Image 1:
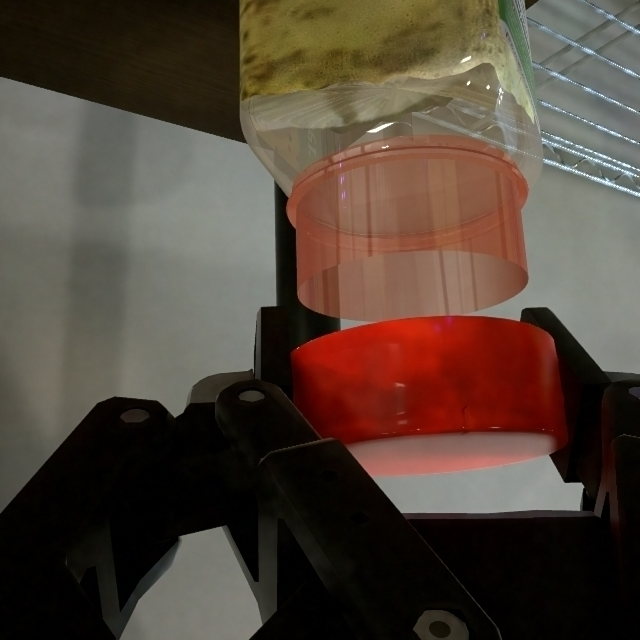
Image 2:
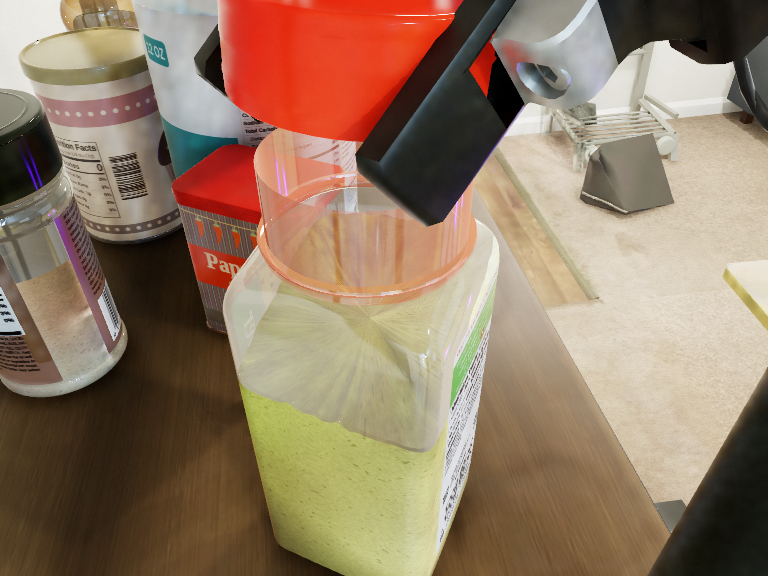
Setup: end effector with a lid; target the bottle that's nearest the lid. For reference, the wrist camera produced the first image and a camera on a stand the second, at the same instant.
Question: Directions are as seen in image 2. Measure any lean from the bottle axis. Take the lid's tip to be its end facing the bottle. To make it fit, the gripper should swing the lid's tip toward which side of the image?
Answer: Right

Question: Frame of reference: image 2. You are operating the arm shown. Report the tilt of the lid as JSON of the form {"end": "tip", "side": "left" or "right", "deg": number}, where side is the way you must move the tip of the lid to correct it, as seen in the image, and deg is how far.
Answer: {"end": "tip", "side": "right", "deg": 3.6}

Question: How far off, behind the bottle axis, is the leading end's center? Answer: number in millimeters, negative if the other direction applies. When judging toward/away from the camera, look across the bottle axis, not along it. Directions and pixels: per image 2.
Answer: 0.1

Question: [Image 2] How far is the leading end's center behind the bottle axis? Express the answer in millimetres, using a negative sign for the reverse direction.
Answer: 0.1

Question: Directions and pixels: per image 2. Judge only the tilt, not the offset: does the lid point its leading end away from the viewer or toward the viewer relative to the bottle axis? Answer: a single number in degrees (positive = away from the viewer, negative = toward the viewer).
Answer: -1.4

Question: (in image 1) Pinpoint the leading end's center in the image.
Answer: [415, 360]

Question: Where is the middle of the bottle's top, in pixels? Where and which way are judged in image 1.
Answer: [405, 211]

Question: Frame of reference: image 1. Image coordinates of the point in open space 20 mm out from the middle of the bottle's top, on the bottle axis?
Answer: [411, 298]

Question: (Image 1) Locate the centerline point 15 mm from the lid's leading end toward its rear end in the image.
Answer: [422, 432]

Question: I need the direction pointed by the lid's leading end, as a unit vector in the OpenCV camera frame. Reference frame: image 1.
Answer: [-0.05, -0.94, 0.33]

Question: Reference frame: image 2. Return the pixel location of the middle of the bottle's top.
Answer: [367, 222]

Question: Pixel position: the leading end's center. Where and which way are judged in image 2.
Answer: [364, 85]

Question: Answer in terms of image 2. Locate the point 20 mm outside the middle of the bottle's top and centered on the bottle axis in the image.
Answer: [365, 145]

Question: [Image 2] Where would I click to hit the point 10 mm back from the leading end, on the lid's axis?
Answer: [366, 33]

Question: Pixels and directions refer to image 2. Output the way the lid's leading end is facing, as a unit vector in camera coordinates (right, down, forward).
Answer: [-0.06, 0.79, 0.61]

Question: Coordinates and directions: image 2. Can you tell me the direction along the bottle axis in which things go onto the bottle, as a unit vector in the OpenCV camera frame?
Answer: [0.00, 0.77, 0.64]

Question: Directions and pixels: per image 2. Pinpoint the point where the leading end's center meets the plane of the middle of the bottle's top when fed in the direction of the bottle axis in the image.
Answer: [367, 222]

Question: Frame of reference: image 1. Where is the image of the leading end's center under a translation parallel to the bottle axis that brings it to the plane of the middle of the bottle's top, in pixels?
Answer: [405, 211]
